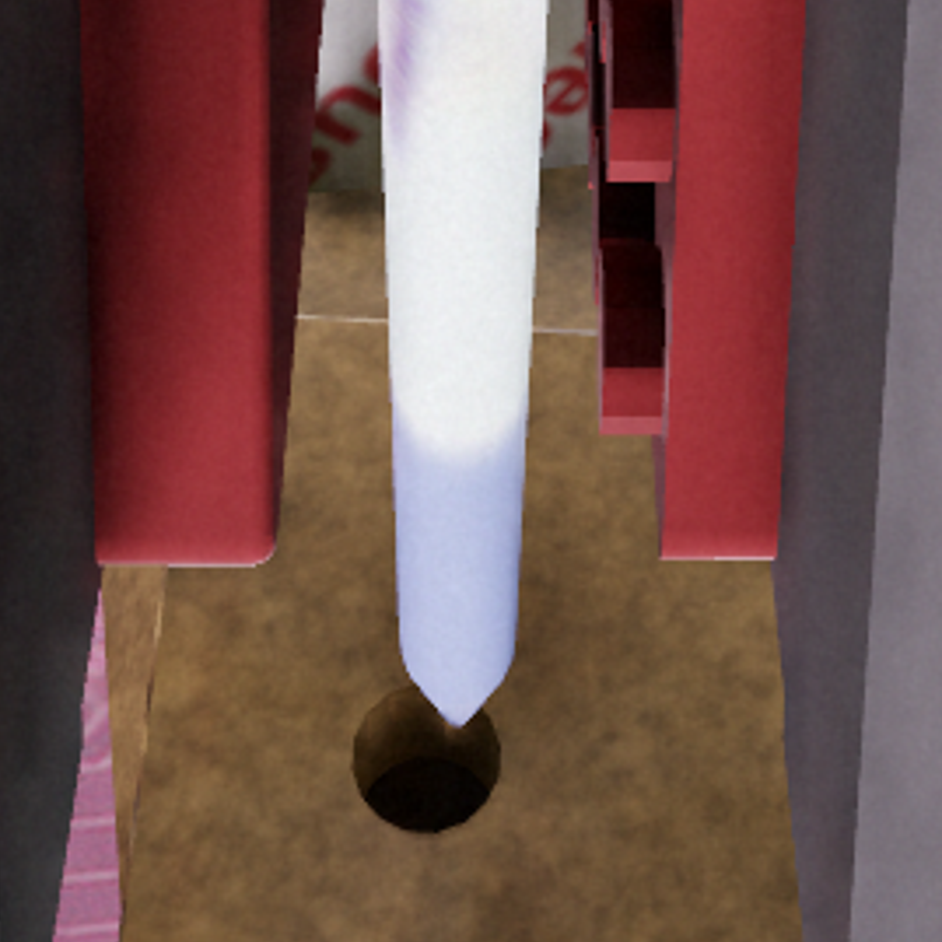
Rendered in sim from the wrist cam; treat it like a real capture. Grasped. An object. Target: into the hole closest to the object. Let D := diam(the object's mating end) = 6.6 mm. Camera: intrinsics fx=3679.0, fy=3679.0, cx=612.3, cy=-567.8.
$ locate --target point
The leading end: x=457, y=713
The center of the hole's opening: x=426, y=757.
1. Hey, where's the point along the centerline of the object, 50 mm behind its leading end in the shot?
x=459, y=431

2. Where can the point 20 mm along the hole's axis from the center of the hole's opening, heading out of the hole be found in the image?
x=424, y=643

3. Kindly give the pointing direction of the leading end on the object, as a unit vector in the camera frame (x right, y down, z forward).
[-0.04, 0.58, 0.81]

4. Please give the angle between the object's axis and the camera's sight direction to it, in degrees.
16°

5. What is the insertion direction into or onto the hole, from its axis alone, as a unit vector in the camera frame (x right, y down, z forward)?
[-0.04, 0.62, 0.78]

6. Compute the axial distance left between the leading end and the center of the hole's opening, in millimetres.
2.6 mm

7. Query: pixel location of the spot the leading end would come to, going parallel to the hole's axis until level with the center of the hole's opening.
x=457, y=727

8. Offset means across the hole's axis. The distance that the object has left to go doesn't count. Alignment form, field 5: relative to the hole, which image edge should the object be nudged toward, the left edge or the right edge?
Left edge

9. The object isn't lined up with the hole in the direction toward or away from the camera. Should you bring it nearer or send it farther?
Nearer

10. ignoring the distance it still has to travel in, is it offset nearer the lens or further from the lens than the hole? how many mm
further from the lens, 1.8 mm

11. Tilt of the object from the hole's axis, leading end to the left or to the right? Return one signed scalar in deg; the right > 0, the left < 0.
0

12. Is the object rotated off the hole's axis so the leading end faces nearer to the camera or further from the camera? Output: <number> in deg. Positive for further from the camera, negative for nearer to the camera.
3

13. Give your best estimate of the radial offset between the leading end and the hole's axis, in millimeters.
2.7 mm
